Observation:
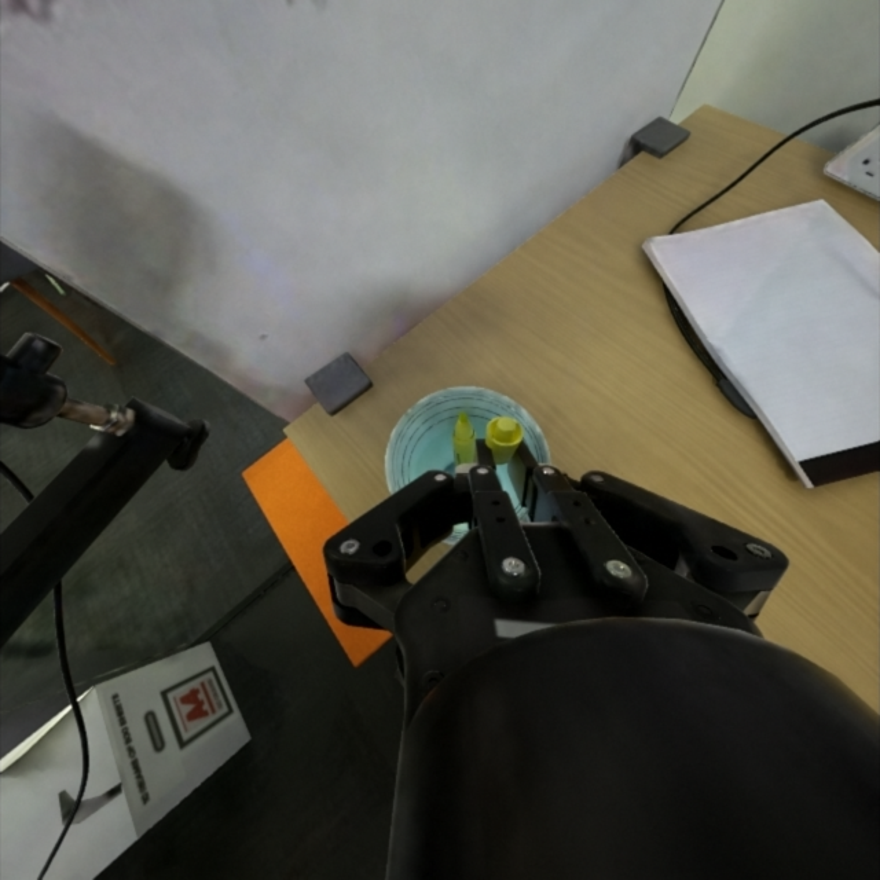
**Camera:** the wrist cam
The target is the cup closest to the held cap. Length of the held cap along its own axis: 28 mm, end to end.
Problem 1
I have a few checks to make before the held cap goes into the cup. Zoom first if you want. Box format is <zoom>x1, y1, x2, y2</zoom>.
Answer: <zoom>290, 230, 710, 650</zoom>
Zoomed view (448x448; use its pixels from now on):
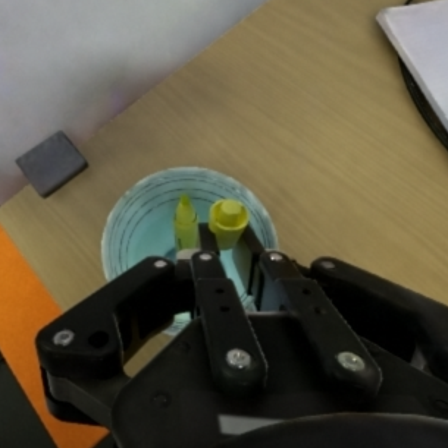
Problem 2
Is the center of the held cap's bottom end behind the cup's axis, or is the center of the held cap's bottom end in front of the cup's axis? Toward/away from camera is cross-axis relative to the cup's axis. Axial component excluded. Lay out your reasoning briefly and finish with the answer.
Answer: Lower end at (222, 238), cup at (186, 244)
Gap along the axis ≈ 3.3 mm
Pushed straight in, it lands at (222, 240)
Its miss has a component of 8.2 px away from the viewer
Scale that way ≈ 1.77 px/mm
Offset = 8.2 / 1.77 = 4.6 mm
So: Behind
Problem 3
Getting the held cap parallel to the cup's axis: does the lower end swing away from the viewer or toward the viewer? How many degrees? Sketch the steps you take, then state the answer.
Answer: If it were straight, the held cap would be seen about 17° from end-on
It's seen about 33° from end-on
Its top leans 33 - 17 = 16° away from the viewer, so its lower end points toward the viewer
So: 16° away
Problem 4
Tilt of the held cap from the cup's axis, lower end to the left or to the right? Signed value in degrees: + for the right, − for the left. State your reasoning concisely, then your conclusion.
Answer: Lower end at (222, 238)
20 mm back along its center line: (228, 216)
If it were straight, that would be at (226, 227)
The difference has a component of 1.9 px to the right
At about 2.14 px/mm, that's 1.9 / 2.14 = 0.9 mm
Its top leans asin(0.9 / 20) = 3° that way, so its lower end points to the left
So: -3
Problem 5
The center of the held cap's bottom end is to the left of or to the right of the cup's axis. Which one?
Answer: Right
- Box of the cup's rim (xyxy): [105, 170, 272, 331]
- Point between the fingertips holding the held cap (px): (221, 238)
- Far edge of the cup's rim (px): (196, 170)
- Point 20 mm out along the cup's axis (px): (186, 234)
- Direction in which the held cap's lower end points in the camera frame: [0.01, 0.56, 0.83]
